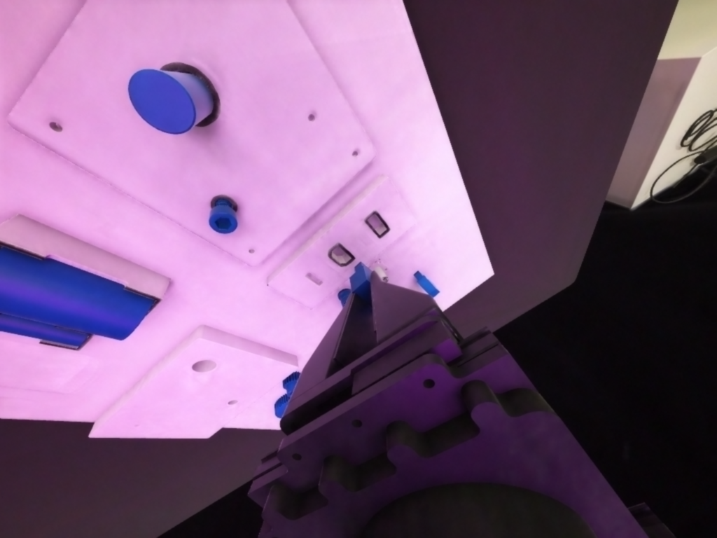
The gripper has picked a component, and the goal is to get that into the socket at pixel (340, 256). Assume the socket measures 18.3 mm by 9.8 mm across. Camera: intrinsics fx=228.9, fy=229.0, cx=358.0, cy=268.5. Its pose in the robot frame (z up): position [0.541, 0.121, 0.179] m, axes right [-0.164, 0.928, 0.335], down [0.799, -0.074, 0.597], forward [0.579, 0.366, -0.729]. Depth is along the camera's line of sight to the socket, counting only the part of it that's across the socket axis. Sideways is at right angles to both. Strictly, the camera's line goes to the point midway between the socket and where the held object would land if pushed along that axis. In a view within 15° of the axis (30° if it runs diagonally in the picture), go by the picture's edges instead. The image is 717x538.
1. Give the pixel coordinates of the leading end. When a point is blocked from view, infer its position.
(364,272)
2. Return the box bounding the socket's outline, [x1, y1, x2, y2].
[331, 246, 351, 264]
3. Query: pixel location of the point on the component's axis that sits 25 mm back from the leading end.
(371,294)
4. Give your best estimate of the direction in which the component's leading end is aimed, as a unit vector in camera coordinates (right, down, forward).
[-0.12, -0.51, 0.85]
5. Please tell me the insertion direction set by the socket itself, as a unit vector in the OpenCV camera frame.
[-0.34, -0.60, 0.73]
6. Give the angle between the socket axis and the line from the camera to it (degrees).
38.4°
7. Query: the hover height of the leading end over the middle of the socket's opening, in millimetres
30 mm
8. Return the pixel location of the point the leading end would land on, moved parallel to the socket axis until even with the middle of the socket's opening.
(351,248)
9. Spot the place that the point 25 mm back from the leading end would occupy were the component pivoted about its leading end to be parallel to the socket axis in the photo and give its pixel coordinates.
(379,297)
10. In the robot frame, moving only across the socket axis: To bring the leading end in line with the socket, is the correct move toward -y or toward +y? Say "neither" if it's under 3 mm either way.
-y
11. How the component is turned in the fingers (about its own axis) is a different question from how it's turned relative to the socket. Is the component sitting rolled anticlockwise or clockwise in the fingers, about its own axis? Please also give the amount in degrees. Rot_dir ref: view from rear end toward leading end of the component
Anticlockwise, 5.1°
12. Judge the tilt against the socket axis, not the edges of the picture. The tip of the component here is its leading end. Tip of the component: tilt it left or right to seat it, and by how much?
Left by 8.4°
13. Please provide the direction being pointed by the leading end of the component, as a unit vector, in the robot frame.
[0.11, 0.24, -0.97]
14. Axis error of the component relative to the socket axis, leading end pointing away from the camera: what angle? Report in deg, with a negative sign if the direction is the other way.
12.4
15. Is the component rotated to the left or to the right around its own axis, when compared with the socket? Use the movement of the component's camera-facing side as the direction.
Left
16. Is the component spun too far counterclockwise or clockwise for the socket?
Counterclockwise
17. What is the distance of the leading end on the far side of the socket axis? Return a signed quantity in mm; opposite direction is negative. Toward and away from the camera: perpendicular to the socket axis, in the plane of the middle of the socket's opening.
-2
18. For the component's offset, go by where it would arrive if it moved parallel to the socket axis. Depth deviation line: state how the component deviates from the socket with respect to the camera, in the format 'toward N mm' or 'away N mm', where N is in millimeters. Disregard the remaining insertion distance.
toward 2 mm
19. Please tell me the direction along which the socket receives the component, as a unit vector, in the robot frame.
[0.00, 0.00, -1.00]
